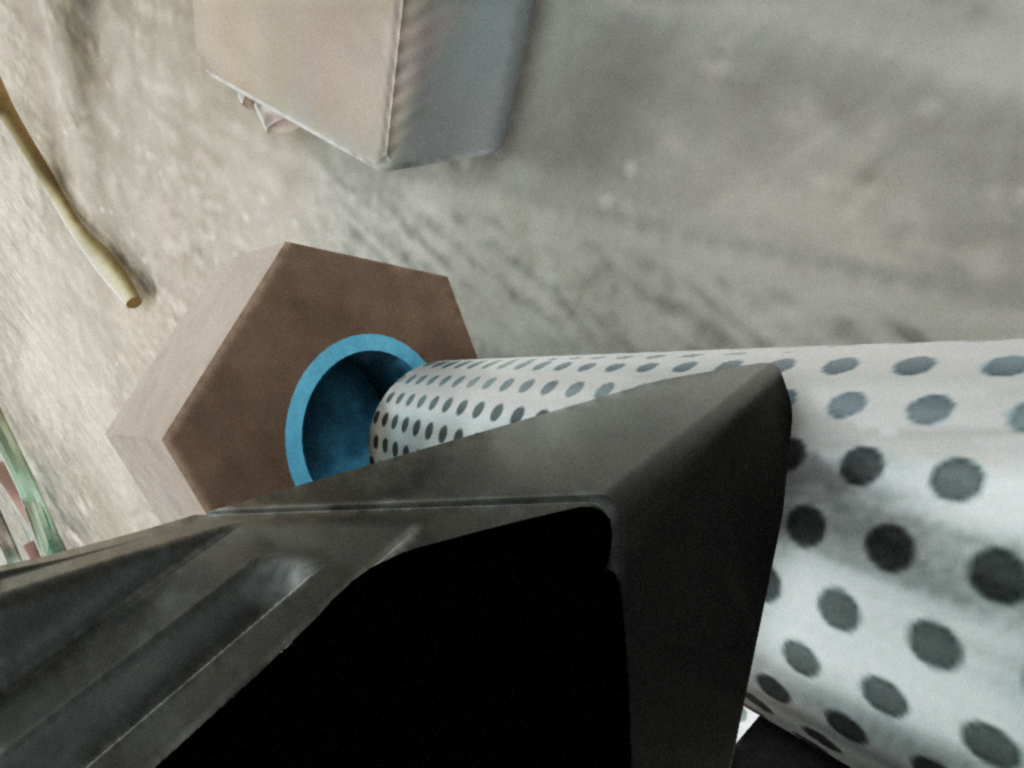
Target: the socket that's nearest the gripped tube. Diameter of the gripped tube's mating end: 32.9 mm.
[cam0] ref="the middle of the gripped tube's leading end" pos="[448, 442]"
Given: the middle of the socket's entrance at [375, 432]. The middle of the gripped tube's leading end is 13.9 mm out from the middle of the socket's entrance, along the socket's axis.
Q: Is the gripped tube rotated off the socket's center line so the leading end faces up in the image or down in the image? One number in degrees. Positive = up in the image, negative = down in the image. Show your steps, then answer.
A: Leading end at [448, 442]
50 mm back along its center line: [601, 480]
If it were straight, that would be at [681, 457]
The difference has a component of 26.2 px down in the image
At about 7.13 px/mm, that's 26.2 / 7.13 = 3.7 mm
Its tail end leans asin(3.7 / 50) = 4° that way, so its leading end points up in the image
Answer: 4

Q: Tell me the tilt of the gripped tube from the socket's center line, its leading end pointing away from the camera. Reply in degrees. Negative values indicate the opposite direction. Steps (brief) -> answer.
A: If it were straight, the gripped tube would be seen about 44° from end-on
It's seen about 25° from end-on
Its tail end leans 44 - 25 = 19° closer to the camera, so its leading end points farther from the camera
Answer: 19

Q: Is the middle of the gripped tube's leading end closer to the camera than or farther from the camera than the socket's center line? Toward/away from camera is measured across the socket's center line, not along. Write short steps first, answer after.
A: Leading end at [448, 442], socket at [375, 432]
Gap along the axis ≈ 13.9 mm
Pushed straight in, it lands at [403, 439]
Its miss has a component of 28.7 px farther from the camera
Scale that way ≈ 3.76 px/mm
Offset = 28.7 / 3.76 = 7.6 mm
Answer: Farther

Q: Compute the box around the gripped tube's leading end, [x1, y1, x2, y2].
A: [368, 360, 519, 523]

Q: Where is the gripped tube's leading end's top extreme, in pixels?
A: [456, 360]

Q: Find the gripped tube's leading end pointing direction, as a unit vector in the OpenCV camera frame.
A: [-0.49, -0.02, 0.87]

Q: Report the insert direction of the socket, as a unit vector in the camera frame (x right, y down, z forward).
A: [-0.76, 0.01, 0.65]

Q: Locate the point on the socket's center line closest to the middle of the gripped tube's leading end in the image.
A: [420, 434]
